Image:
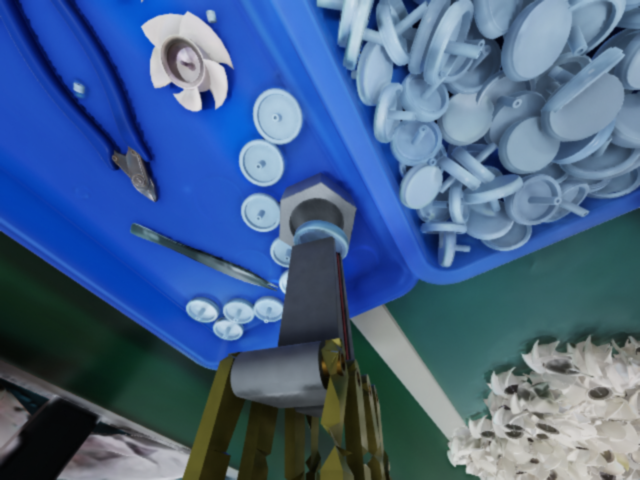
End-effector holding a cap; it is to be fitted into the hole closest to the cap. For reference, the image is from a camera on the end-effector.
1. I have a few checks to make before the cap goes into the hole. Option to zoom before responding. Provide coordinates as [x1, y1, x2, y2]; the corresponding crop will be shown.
[260, 160, 380, 280]
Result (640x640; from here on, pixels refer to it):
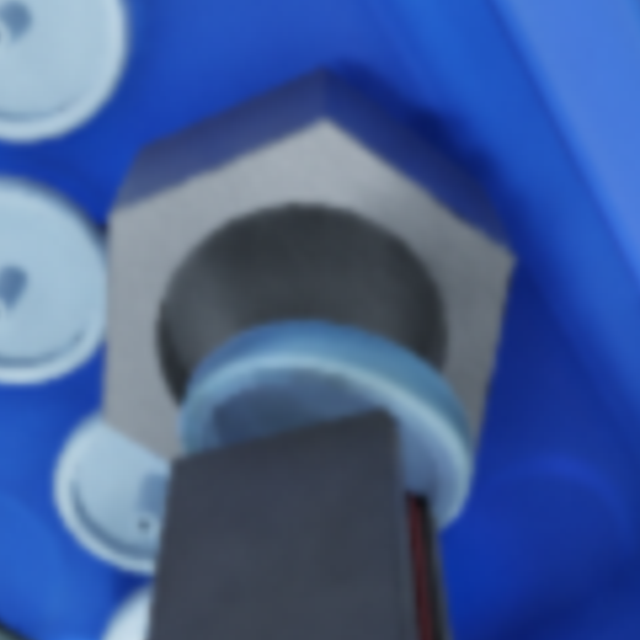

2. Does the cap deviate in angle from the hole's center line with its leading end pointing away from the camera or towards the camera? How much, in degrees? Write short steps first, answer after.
Leading end at (332, 421)
10 mm back along its center line: (312, 491)
If it were straight, that would be at (334, 467)
The difference has a component of 28.3 px away from the camera
At about 8.27 px/mm, that's 28.3 / 8.27 = 3.4 mm
Its back end leans asin(3.4 / 10) = 20° that way, so its leading end points towards the camera
So: 20 degrees towards

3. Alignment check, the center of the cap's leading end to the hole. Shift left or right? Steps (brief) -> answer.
Leading end at (332, 421), hole at (302, 344)
Gap along the axis ≈ 24.1 mm
Pushed straight in, it lands at (328, 333)
Its miss has a component of 27.0 px right
Scale that way ≈ 7.78 px/mm
Offset = 27.0 / 7.78 = 3.5 mm
So: left

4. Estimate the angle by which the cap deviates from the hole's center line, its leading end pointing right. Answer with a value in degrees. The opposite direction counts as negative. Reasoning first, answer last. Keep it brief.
Leading end at (332, 421)
10 mm back along its center line: (312, 491)
If it were straight, that would be at (334, 467)
The difference has a component of 22.9 px left
At about 9.62 px/mm, that's 22.9 / 9.62 = 2.4 mm
Its back end leans asin(2.4 / 10) = 14° that way, so its leading end points right
So: 14
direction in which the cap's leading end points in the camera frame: [0.22, -0.74, 0.64]
